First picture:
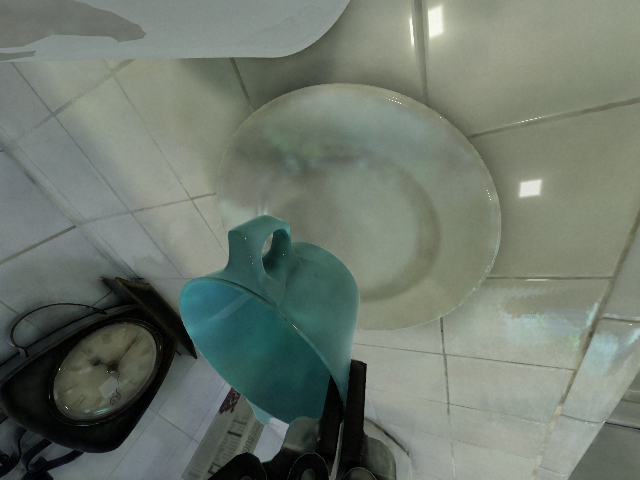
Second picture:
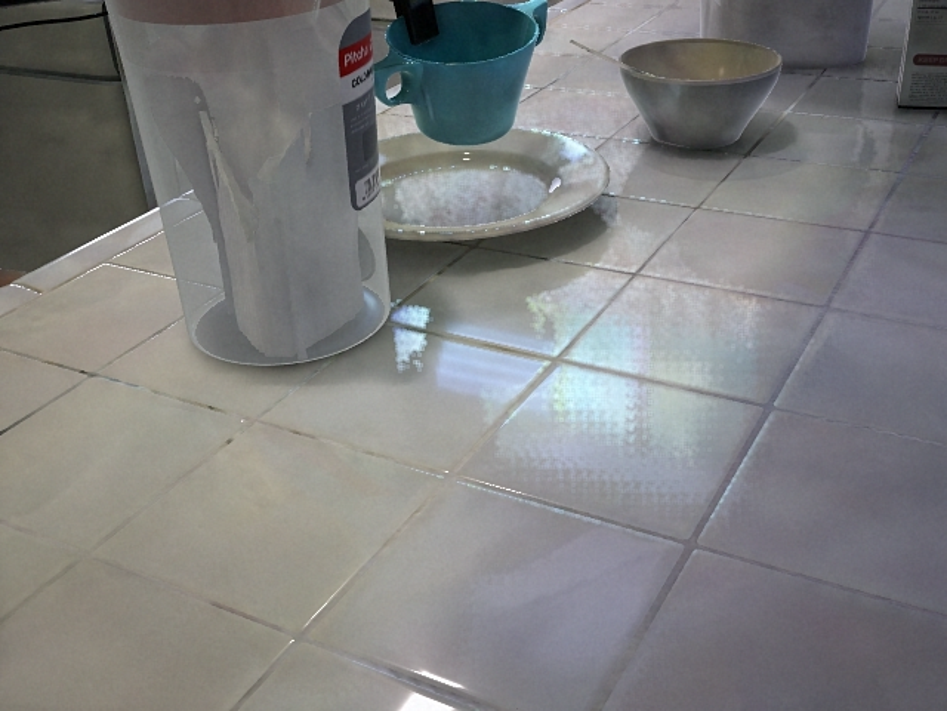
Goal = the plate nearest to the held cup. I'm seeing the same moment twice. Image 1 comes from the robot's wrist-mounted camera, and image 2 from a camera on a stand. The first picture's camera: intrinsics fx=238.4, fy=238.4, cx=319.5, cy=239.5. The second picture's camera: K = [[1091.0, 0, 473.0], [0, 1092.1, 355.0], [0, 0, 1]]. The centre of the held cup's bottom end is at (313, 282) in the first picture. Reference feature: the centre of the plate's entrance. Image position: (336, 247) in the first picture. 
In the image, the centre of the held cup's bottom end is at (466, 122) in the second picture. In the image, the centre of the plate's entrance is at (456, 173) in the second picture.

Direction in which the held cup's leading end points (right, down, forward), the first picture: [0.45, -0.47, 0.76]
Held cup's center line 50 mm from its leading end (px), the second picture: (464, 52)
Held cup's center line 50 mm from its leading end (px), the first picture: (269, 339)
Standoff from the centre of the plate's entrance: 36 mm
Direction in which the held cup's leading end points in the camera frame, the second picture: [0.02, 0.78, 0.63]
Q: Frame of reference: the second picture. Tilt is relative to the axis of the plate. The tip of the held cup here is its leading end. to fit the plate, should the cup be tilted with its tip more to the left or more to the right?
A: right
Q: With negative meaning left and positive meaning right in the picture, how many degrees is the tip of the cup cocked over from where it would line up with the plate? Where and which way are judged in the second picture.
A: -2°
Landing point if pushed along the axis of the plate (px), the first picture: (328, 251)
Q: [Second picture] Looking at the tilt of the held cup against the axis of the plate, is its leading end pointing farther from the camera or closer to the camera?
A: Farther
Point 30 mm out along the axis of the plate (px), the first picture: (325, 273)
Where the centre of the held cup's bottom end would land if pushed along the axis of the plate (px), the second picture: (469, 173)
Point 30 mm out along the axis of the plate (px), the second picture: (454, 131)
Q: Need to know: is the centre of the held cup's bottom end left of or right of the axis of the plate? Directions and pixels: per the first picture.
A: Left
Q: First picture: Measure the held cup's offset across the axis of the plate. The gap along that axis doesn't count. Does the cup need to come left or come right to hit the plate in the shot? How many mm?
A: Right, 4 mm
